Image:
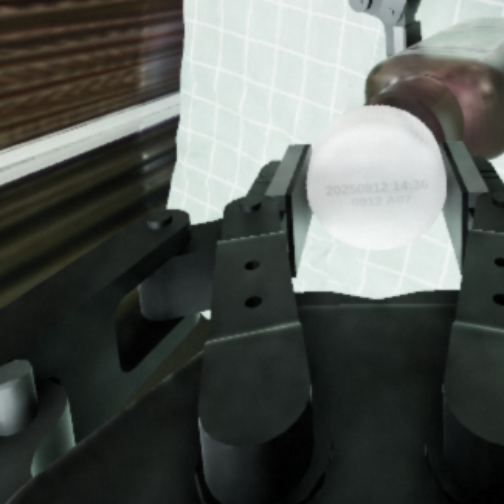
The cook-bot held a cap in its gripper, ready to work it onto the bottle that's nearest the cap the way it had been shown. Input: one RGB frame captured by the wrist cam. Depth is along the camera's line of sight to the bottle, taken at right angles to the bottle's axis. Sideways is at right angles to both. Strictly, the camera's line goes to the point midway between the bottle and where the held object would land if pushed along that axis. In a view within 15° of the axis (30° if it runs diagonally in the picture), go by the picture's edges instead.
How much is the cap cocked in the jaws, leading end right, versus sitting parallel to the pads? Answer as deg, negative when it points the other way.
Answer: 0

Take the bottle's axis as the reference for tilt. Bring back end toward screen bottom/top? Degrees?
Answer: Toward screen top, 21°

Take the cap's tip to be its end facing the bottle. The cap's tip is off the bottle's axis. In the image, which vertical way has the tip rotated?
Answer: Up

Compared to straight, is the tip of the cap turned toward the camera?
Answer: No

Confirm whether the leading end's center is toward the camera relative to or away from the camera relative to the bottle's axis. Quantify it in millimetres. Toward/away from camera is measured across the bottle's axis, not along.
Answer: Away, 2.4 mm

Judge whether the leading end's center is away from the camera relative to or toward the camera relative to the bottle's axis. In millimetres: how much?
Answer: Away, 2.4 mm

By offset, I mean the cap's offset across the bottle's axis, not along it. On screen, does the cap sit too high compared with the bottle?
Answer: No

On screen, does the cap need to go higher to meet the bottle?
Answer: Yes
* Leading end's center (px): x=376, y=165
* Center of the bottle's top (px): x=398, y=139
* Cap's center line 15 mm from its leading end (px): x=376, y=191
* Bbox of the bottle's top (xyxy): [354, 91, 446, 186]
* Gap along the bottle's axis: 15.8 mm
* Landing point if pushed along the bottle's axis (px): x=396, y=146
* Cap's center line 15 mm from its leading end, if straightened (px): x=353, y=186
